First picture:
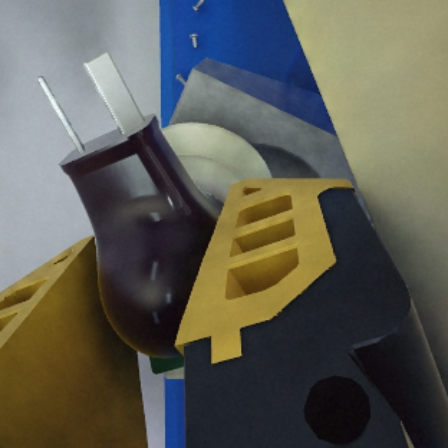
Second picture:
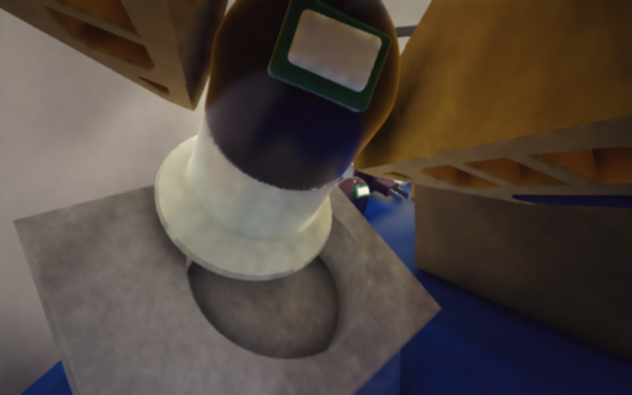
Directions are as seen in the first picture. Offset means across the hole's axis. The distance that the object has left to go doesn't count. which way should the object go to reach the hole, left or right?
right
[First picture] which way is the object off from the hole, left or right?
left
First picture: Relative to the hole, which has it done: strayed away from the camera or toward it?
toward
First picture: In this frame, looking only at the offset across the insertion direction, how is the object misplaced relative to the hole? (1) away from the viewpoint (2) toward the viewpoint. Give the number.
2
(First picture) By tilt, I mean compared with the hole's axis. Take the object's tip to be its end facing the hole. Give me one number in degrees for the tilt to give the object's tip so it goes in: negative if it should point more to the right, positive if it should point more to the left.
-5°
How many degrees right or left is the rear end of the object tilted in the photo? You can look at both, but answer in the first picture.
5° right.
